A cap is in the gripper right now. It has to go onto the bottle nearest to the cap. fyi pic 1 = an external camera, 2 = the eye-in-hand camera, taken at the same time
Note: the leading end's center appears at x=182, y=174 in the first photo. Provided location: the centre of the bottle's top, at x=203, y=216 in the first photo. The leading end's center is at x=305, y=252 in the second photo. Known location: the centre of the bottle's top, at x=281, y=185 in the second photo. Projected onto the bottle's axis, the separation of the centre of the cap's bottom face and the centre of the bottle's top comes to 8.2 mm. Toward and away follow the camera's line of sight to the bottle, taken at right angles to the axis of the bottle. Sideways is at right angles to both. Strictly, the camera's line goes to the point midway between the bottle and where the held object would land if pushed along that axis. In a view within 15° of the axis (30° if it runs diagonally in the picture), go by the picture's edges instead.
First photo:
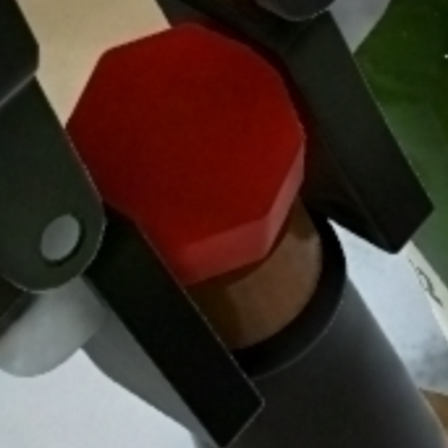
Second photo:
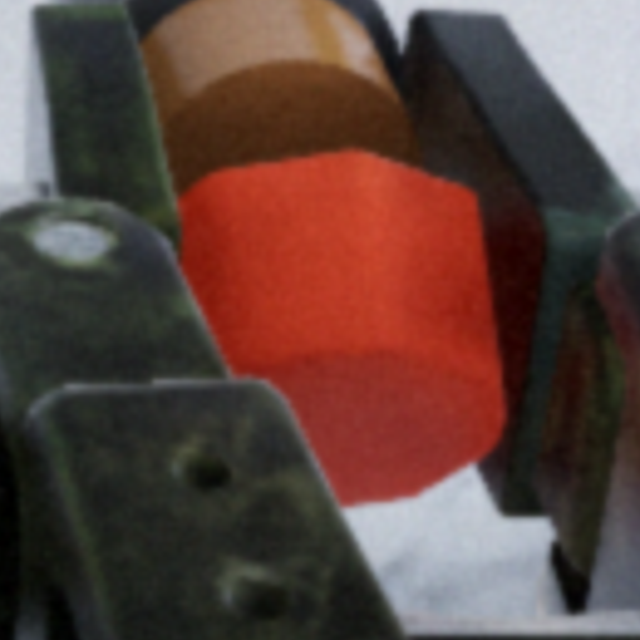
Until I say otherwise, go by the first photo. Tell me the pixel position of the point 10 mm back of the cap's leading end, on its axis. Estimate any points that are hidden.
x=181, y=143
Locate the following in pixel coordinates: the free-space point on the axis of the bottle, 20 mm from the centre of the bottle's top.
x=142, y=106
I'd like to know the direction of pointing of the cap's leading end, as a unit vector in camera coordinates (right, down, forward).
[-0.09, 0.30, 0.95]
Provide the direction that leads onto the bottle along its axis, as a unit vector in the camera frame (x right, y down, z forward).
[0.24, 0.56, 0.79]
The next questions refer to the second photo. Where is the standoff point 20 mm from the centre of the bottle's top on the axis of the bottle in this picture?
x=343, y=344
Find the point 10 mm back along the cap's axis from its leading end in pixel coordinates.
x=322, y=381
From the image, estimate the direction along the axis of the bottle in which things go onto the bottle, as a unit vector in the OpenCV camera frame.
[-0.08, -0.51, 0.86]
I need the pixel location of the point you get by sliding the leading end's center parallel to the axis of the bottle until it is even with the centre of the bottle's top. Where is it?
x=281, y=191
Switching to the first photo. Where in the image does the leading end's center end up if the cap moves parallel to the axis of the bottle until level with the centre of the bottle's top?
x=206, y=217
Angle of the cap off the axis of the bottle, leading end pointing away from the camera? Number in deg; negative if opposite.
+25
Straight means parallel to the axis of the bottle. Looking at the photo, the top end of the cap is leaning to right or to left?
right
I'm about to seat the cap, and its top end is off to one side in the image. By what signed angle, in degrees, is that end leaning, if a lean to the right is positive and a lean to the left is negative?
8°
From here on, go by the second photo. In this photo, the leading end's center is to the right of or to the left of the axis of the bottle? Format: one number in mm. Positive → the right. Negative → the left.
-0.2
